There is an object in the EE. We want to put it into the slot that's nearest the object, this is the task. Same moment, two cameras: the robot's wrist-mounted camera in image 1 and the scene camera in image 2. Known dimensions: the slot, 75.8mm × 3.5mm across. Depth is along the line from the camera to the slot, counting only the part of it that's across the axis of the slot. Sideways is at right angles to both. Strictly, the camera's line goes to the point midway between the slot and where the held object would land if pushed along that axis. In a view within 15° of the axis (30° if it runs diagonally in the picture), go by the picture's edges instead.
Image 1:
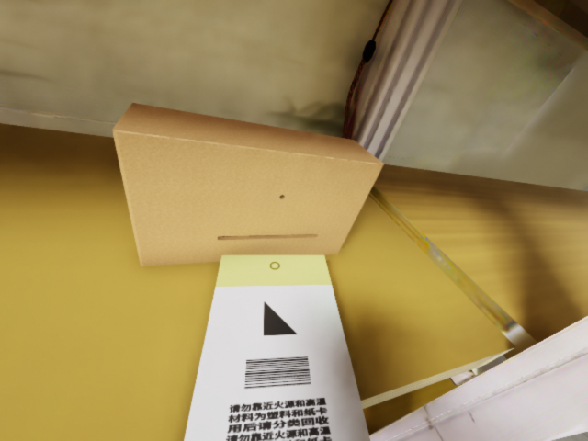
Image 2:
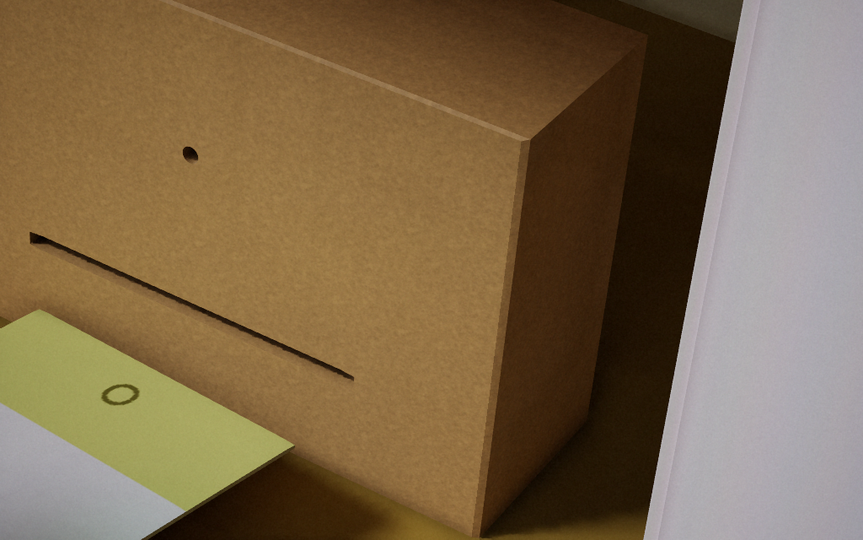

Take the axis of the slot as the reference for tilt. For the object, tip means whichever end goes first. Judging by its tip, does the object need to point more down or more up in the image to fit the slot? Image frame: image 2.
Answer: up

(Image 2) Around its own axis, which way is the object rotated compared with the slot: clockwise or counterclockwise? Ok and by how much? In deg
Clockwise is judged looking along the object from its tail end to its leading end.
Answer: counterclockwise, 9°

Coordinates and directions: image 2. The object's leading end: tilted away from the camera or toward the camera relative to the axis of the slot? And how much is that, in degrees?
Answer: toward, 9°

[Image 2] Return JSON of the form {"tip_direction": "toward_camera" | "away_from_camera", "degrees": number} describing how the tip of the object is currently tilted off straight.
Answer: {"tip_direction": "toward_camera", "degrees": 9}

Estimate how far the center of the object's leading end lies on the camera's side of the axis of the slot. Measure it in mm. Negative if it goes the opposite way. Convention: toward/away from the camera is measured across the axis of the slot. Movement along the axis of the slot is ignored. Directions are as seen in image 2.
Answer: -6.4

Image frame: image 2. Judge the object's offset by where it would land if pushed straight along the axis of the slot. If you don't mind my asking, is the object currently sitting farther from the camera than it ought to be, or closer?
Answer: farther

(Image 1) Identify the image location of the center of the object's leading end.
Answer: (274, 255)

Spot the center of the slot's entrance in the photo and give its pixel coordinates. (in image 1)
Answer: (271, 236)

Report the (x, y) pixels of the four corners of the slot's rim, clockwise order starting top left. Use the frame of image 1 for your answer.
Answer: (217, 236), (318, 234), (317, 237), (217, 240)

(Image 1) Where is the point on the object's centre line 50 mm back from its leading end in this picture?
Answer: (276, 323)

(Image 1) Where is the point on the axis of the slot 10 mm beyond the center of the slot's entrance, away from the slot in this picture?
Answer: (275, 246)

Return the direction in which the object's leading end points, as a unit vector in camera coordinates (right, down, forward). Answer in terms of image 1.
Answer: [-0.08, -0.65, 0.76]

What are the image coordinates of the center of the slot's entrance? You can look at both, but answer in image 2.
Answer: (186, 308)

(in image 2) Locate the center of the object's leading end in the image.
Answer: (160, 374)

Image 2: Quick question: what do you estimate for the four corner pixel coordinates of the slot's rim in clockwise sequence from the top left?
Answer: (29, 230), (354, 375), (353, 390), (30, 245)

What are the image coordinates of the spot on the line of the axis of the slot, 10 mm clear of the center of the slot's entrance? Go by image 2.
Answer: (155, 333)

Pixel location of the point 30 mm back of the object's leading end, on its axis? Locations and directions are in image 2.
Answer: (36, 447)

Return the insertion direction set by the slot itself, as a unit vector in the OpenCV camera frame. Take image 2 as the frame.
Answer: [0.51, -0.47, 0.72]

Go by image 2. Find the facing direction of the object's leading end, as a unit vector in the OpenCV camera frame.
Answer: [0.69, -0.42, 0.60]

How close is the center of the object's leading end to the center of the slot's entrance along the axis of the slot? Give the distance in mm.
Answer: 10.0 mm

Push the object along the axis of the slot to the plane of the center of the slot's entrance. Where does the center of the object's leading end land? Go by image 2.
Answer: (191, 348)

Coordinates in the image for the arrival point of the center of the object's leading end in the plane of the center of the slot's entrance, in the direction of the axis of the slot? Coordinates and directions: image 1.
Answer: (271, 245)

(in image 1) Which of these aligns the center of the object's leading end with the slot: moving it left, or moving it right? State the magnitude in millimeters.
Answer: right, 2.3 mm

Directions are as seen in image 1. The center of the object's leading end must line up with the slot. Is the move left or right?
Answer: right
